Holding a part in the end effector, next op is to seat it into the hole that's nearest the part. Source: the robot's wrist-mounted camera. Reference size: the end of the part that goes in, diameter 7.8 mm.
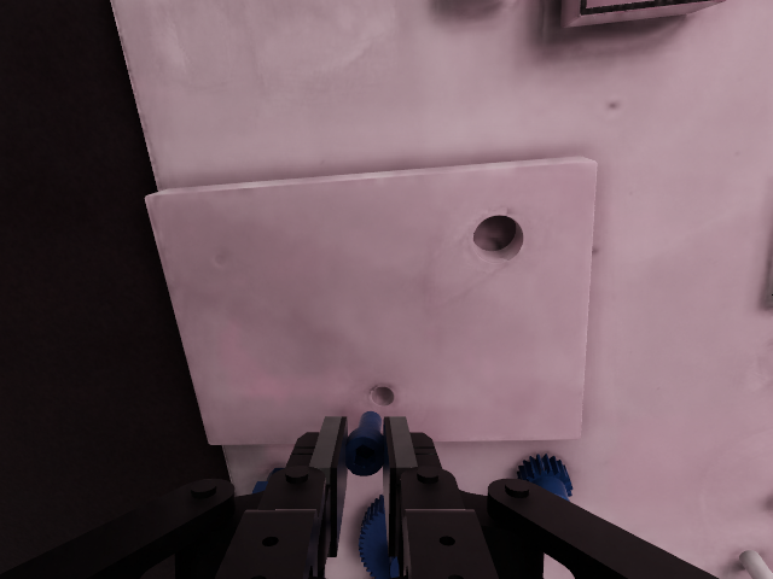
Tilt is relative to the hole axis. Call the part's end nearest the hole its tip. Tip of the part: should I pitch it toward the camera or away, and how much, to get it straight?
Toward, 14°
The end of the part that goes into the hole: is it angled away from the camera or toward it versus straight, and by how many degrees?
Away from the camera, 14°
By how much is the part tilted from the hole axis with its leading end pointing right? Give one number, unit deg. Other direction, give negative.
0
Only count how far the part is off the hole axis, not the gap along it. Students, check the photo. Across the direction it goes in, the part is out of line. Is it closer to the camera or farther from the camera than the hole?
Closer
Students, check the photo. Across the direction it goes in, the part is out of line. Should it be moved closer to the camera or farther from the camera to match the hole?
Farther
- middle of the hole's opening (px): (382, 396)
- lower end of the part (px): (370, 421)
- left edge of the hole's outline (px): (371, 394)
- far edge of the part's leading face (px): (368, 431)
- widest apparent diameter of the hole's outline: 22 px
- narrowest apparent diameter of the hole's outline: 19 px
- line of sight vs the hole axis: 34°
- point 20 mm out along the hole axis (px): (377, 429)
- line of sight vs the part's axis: 22°
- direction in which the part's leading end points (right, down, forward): [0.05, -0.12, 0.99]
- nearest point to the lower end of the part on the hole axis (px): (377, 426)
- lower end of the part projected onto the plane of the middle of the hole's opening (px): (376, 391)
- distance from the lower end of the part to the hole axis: 3.1 mm
